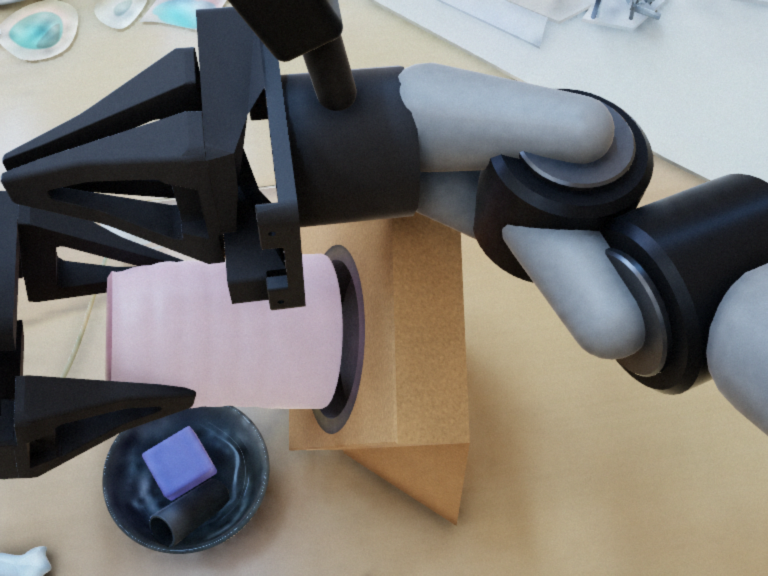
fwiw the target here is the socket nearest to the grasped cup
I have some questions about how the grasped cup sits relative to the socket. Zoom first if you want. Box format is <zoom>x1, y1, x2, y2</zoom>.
<zoom>70, 186, 460, 576</zoom>
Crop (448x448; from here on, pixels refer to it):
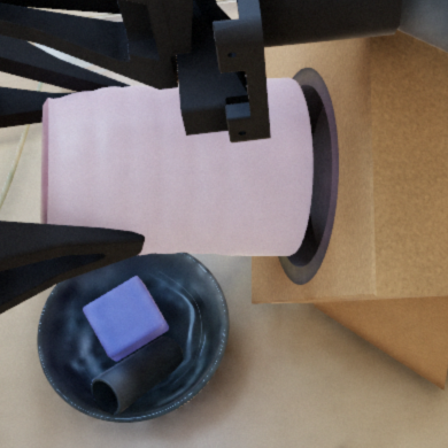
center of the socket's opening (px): [300, 175]
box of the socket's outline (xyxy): [273, 84, 332, 266]
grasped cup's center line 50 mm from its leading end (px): [174, 166]
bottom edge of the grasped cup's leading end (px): [288, 255]
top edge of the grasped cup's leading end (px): [289, 78]
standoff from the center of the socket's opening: 2 mm
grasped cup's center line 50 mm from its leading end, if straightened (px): [175, 162]
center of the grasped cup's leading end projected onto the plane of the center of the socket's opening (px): [294, 166]
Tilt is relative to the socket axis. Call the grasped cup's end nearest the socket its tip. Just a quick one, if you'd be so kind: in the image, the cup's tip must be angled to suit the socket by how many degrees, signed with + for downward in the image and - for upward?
+2.1°
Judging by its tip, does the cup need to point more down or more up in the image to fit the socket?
down
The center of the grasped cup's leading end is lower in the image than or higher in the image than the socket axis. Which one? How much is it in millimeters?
higher, 4 mm
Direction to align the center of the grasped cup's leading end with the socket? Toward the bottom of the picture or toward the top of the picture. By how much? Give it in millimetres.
down, 4 mm
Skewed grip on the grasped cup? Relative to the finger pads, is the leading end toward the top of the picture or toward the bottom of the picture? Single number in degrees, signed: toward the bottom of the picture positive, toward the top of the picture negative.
1.3
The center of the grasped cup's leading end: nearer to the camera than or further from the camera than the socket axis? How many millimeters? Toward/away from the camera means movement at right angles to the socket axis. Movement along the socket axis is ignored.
further, 9 mm
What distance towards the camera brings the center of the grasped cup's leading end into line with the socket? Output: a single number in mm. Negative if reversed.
9
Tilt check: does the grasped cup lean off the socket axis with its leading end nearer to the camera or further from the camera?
nearer
